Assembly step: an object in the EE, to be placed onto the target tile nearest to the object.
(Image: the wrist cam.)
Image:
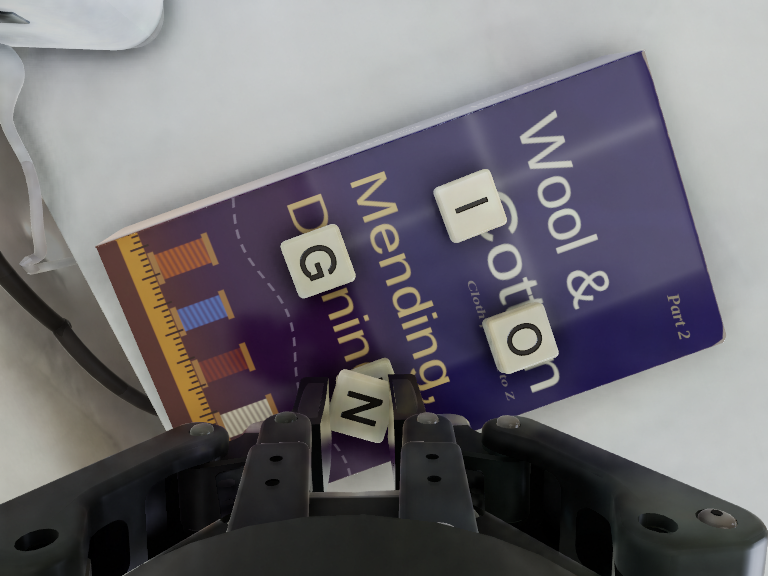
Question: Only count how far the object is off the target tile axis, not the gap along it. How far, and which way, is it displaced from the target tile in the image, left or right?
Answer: 3.3 mm left
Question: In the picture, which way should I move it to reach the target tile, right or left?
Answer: right
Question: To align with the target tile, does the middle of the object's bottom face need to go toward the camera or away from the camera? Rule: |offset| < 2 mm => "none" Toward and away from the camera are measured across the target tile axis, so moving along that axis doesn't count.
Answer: none
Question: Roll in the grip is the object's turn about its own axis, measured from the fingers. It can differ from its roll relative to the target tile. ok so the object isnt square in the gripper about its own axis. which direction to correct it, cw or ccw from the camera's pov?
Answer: ccw
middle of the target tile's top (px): (371, 395)
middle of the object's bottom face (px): (361, 404)
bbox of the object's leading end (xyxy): [323, 367, 399, 439]
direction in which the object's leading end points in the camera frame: [-0.04, -0.14, 0.99]
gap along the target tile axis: 10.0 mm
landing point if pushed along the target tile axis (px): (361, 394)
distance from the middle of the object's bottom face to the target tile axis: 3.3 mm
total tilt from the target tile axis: 1°
